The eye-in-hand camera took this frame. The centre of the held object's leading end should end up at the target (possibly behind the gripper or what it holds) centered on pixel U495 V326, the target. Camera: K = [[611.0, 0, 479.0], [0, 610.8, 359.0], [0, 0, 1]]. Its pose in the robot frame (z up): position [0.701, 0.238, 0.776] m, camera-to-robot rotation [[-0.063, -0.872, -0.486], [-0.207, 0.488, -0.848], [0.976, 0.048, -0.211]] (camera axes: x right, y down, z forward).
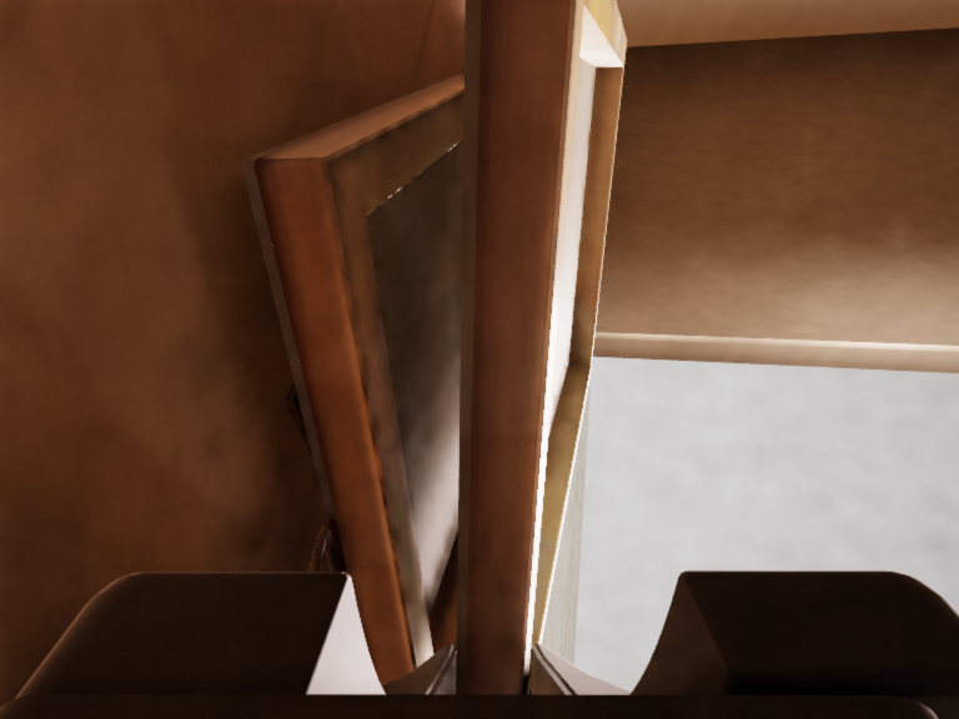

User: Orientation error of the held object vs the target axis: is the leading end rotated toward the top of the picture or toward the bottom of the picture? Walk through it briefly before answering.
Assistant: Leading end at [546, 308]
10 mm back along its center line: [576, 311]
If it were straight, that would be at [576, 309]
The difference has a component of 2.2 px toward the bottom of the picture
At about 3.04 px/mm, that's 2.2 / 3.04 = 0.7 mm
Its rear end leans asin(0.7 / 10) = 4° that way, so its leading end points toward the top of the picture
=> Up
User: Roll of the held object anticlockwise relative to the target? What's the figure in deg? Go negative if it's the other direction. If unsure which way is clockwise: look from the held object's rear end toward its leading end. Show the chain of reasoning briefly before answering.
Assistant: Across its leading end, its midline runs from [531, 519] to [568, 8]
Matched to the target, that would run from [534, 503] to [564, 6]
So it's rolled about 6° clockwise
=> -6
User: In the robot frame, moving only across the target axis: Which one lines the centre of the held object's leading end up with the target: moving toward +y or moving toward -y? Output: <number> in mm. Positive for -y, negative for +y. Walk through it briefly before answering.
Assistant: Move toward the bottom of the picture ≈ 6.8 mm, along [-0.90, 0.43, 0.00]
Move further from the camera ≈ 11.4 mm, along [-0.43, -0.90, 0.00]
y: 6.8 × 0.43 + 11.4 × -0.9 = -7.3 mm
=> 7.3
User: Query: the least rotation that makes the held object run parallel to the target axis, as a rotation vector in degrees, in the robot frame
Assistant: [2, 4, 0]
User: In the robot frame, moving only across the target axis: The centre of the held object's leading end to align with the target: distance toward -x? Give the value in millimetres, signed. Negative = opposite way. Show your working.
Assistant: Move toward the bottom of the picture ≈ 6.8 mm, along [-0.90, 0.43, 0.00]
Move further from the camera ≈ 11.4 mm, along [-0.43, -0.90, 0.00]
x: 6.8 × -0.9 + 11.4 × -0.43 = -11.0 mm
=> 11.0
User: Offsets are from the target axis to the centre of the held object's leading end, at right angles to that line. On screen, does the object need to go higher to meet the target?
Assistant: No
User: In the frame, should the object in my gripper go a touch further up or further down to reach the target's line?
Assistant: down
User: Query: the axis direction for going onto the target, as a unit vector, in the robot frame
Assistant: [0.00, 0.00, -1.00]
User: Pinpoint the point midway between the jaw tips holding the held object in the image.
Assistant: [489, 659]
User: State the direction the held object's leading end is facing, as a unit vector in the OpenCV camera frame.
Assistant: [-0.97, -0.12, 0.21]
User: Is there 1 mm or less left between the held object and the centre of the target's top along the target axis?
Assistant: No
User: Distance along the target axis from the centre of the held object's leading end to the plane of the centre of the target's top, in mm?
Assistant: 19.3 mm
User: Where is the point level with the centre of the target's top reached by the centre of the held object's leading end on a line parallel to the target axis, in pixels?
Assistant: [489, 306]
